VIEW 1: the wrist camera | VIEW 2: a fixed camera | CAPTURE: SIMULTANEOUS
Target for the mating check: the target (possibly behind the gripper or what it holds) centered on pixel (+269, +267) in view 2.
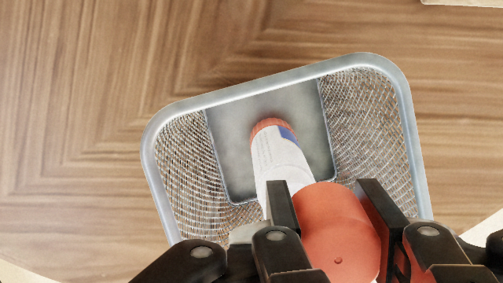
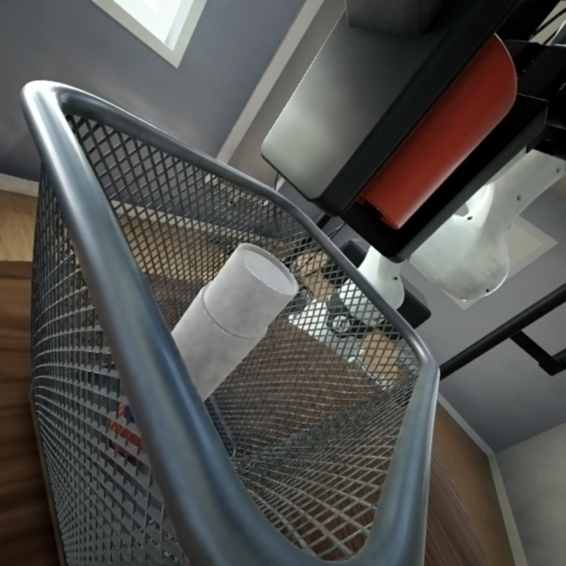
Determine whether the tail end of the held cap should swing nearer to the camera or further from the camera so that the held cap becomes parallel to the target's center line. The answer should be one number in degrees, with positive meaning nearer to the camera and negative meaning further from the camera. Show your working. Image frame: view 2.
If it were straight, the held cap would be seen about 92° from end-on
It's seen about 94° from end-on
Its tail end leans 94 - 92 = 2° further from the camera, so its leading end points nearer to the camera
Final answer: 2
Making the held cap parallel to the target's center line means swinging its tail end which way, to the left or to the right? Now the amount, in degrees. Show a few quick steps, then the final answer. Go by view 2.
Leading end at [349, 191]
10 mm back along its center line: [383, 149]
If it were straight, that would be at [383, 149]
The difference has a component of 0.8 px to the left
At about 4.91 px/mm, that's 0.8 / 4.91 = 0.2 mm
Its tail end leans asin(0.2 / 10) = 1° that way, so its leading end points to the right
Final answer: Right, 1 degree
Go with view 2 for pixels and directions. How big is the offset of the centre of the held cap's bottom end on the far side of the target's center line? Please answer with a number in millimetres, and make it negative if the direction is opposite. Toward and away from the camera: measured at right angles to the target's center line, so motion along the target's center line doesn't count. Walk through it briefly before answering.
View 2: leading end at [349, 191], target at [269, 267]
View 1: leading end at [322, 218], target at [291, 209]
Let g be the gap along the axis, d the offset away from view 2's camera, and s the offset to the right in view 2
s ≈ 3.3 mm
In view 2 it looks 24.0 mm out along the axis: 0.93 g + 0.36 d - 0.01 s = 24.0
In view 1 it looks 8.9 mm across the axis (right is positive): -0.89 d - 0.46 s = 8.9
Solving: g = 30.4 mm, d = -11.7 mm
Final answer: -11.7
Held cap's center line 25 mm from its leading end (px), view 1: [337, 259]
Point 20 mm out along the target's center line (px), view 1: [298, 233]
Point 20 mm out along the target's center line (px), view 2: [312, 215]
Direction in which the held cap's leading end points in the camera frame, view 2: [-0.60, 0.72, 0.35]
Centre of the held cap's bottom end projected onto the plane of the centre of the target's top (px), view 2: [268, 287]
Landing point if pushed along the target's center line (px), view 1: [308, 184]
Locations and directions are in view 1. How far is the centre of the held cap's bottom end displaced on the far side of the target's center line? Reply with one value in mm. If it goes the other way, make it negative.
-7.7
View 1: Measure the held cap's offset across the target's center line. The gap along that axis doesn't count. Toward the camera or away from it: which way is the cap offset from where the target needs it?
Toward
